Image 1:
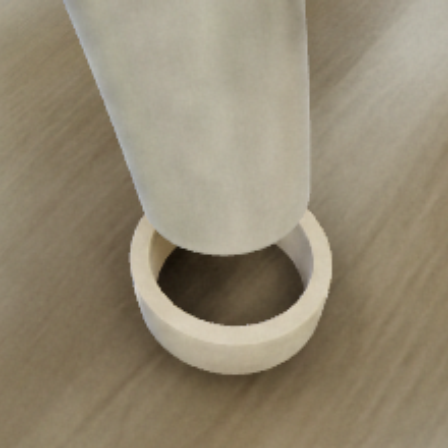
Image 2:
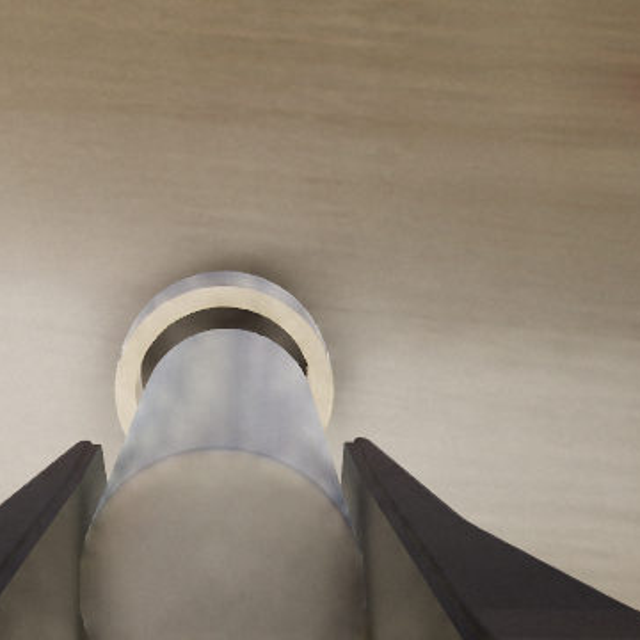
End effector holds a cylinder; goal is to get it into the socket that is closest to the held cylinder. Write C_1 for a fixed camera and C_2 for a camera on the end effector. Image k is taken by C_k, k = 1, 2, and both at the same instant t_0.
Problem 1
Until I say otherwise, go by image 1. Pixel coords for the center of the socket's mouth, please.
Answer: (231, 252)
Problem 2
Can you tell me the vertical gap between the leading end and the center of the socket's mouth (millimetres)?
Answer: 17.7 mm
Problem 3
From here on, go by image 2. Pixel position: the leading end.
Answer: (227, 412)
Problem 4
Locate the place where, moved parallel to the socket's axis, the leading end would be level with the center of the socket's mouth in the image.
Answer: (226, 384)
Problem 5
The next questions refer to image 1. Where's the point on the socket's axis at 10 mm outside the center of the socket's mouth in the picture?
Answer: (231, 222)
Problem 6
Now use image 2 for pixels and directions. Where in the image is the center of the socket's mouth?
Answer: (223, 392)
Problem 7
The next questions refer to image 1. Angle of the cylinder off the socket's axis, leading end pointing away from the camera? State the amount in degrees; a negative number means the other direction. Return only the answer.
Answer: -2
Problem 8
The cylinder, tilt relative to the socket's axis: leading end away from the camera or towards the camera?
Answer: towards
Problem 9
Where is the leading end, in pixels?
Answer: (224, 190)
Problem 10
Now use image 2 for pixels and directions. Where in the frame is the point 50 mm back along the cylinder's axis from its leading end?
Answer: (226, 490)
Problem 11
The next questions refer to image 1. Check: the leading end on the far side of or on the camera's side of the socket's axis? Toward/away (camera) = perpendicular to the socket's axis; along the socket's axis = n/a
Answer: far side
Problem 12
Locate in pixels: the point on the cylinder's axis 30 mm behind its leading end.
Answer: (200, 53)
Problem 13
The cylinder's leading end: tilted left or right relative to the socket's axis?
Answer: right
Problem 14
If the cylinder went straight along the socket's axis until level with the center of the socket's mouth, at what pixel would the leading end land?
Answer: (225, 246)
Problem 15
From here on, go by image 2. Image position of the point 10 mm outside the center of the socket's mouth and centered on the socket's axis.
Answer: (224, 408)
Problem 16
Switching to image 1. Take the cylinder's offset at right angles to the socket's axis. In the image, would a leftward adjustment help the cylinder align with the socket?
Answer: No
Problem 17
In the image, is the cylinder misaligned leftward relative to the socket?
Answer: Yes
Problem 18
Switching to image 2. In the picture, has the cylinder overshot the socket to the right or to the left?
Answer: It has overshot to the right.
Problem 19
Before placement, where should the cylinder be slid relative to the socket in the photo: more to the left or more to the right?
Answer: It should be slid more to the left.
